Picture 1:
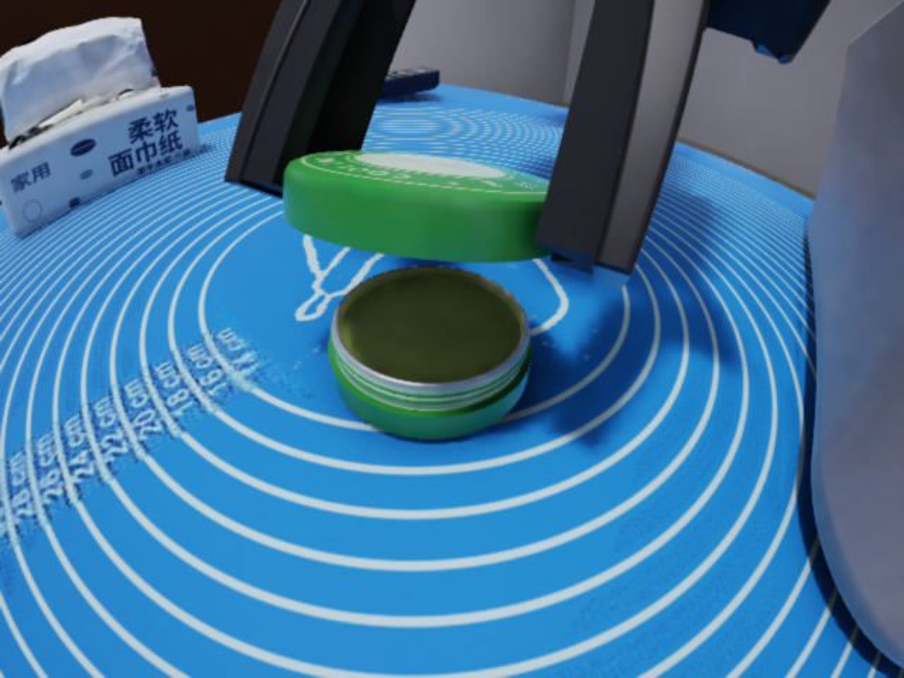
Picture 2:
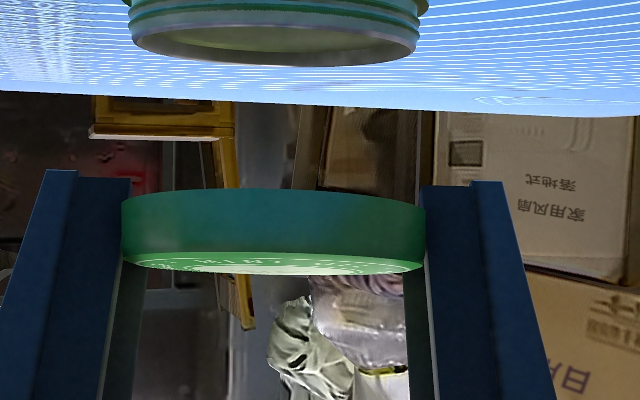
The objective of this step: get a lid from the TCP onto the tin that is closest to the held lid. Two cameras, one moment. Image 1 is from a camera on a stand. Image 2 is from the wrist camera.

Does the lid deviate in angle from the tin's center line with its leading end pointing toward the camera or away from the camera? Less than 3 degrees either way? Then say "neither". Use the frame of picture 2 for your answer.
away
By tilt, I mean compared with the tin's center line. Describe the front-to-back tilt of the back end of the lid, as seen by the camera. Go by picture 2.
Leaning toward the camera
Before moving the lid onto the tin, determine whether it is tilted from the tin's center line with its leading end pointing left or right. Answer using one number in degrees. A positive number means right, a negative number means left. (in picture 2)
1
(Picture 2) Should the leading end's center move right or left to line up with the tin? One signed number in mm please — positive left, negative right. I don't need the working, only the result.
0.5
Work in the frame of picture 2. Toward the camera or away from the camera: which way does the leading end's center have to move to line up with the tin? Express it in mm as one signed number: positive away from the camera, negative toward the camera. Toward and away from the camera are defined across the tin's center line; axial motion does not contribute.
-4.6
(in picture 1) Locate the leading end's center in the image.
(423, 215)
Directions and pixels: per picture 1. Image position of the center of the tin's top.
(430, 314)
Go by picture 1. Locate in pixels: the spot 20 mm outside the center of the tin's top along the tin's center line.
(433, 226)
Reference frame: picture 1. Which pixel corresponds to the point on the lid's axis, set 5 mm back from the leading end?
(427, 186)
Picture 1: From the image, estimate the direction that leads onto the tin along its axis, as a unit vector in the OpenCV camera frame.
[-0.05, 0.76, 0.65]
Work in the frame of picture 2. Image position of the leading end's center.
(275, 212)
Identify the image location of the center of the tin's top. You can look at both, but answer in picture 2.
(275, 50)
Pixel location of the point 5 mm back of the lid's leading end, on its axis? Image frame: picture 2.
(274, 244)
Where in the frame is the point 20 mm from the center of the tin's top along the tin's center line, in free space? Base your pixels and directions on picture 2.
(272, 187)
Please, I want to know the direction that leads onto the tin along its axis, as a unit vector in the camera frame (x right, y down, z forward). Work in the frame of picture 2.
[0.02, -1.00, -0.06]
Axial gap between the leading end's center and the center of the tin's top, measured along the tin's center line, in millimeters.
24.0 mm
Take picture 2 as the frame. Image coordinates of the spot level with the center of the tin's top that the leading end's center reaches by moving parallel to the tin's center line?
(278, 55)
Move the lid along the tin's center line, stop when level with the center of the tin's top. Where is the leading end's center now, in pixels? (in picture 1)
(422, 327)
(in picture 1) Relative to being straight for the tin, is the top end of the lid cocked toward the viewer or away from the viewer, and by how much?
Away from the viewer, 11°
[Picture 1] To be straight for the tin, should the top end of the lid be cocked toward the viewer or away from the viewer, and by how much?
Toward the viewer, 11°
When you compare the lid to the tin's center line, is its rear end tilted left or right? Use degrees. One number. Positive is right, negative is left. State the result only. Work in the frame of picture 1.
5
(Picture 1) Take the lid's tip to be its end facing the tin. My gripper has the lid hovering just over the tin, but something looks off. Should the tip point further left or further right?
Further right.
